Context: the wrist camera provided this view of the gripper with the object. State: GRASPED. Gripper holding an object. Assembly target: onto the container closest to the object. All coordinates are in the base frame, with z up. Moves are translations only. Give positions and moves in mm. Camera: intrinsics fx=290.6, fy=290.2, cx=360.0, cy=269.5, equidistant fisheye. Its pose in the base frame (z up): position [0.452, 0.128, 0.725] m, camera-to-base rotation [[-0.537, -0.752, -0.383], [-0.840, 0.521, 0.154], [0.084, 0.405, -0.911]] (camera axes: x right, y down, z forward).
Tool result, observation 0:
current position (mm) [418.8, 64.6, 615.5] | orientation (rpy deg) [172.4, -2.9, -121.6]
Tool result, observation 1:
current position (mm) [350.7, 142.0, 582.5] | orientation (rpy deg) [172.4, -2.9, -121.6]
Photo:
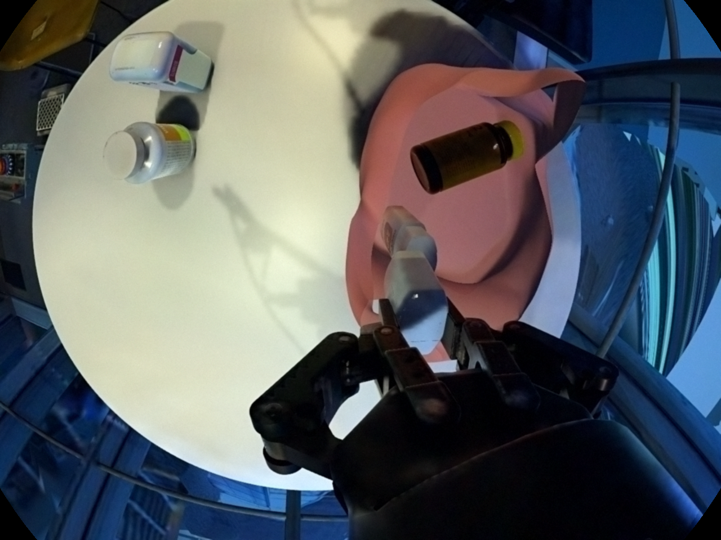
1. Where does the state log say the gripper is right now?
[350.7, 142.0, 582.5]

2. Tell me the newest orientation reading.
[172.4, -2.9, -121.6]

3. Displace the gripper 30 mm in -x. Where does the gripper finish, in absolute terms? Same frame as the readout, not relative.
[320.7, 142.0, 582.5]

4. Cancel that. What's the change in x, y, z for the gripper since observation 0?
[-68.1, 77.4, -33.0]
